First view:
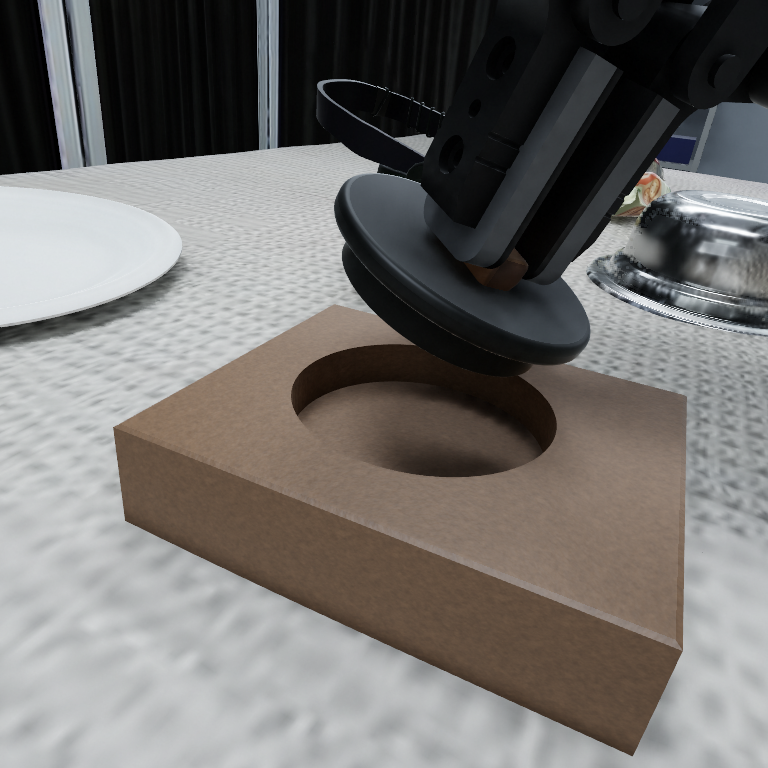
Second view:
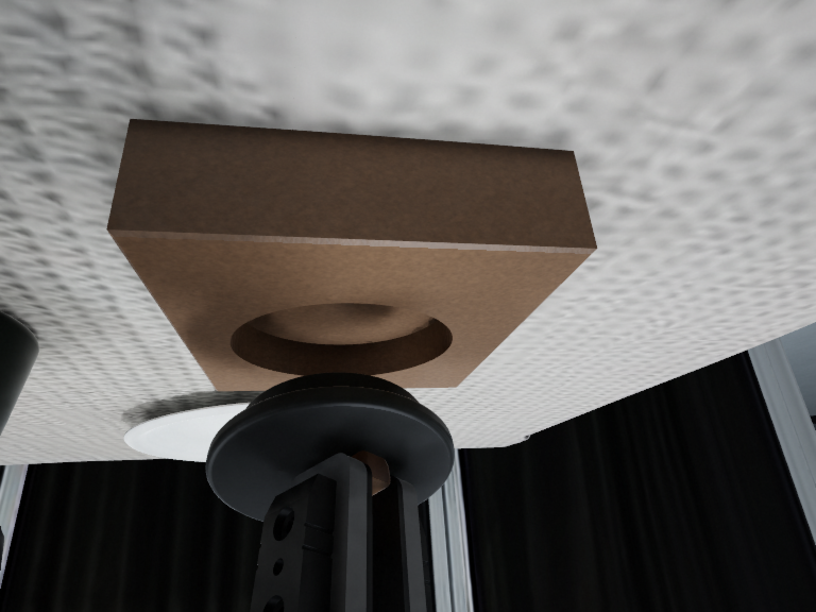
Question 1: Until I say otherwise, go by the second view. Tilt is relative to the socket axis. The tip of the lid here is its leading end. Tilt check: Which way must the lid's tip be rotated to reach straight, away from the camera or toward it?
The tip must be rotated 24° toward the camera.

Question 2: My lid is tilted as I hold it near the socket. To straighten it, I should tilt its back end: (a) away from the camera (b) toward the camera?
a

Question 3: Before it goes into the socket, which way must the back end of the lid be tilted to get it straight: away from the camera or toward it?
The back end must be tilted 24° away from the camera.

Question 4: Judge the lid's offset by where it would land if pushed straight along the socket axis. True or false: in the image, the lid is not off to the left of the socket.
False

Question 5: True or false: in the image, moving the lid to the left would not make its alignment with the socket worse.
False
